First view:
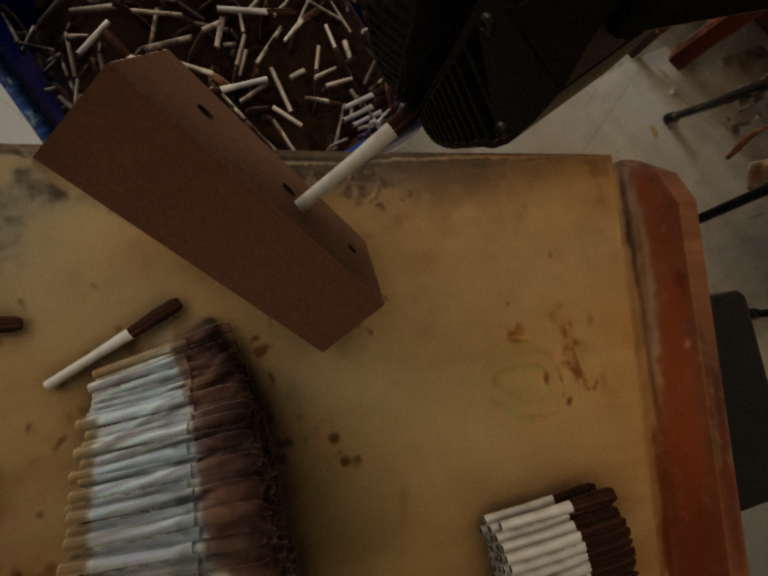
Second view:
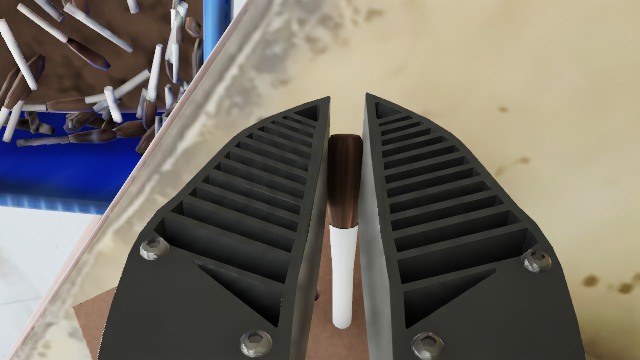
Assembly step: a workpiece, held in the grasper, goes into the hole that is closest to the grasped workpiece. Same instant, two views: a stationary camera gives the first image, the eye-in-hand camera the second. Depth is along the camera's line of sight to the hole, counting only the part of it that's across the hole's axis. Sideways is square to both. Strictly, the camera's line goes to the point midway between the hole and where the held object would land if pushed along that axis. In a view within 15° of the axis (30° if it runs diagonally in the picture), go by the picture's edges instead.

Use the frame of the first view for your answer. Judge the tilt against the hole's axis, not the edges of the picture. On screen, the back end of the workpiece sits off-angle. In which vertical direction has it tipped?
Down
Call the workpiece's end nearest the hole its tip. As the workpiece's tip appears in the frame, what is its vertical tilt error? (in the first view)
Tip tilted up
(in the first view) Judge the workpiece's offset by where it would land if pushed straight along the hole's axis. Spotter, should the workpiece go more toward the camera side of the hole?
No
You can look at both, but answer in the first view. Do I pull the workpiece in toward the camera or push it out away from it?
Push it out away from the camera, 9.7 mm.
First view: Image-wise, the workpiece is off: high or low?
Low
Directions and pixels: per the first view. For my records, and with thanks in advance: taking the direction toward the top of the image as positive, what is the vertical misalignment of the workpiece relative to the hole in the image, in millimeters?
-6.3 mm
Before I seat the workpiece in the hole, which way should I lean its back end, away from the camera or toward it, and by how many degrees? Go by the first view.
Toward the camera, by 7.3 degrees.
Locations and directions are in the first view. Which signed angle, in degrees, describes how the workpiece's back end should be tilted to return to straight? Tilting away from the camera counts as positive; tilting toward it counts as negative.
-7.3°
